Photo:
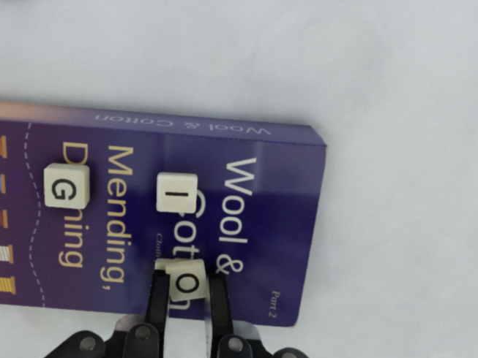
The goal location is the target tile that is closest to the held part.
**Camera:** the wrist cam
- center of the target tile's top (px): (172,280)
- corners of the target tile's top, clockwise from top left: (154,262), (192,265), (190,298), (153,295)
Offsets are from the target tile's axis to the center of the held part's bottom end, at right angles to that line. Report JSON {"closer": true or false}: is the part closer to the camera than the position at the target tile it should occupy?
{"closer": true}
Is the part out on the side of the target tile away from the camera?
No
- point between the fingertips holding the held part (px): (188,289)
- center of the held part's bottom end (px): (187,278)
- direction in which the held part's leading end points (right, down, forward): [0.01, -0.18, 0.98]
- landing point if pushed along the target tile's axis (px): (187,275)
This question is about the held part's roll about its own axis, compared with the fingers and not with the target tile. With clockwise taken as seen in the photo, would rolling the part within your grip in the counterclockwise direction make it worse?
Yes
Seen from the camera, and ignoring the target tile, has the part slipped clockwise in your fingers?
No
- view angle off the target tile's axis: 36.0°
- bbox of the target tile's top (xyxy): [153, 262, 192, 298]
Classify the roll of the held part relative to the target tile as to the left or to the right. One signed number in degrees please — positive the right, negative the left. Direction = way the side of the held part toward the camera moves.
-13.6
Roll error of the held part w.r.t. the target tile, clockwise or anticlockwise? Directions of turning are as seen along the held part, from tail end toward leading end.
anticlockwise
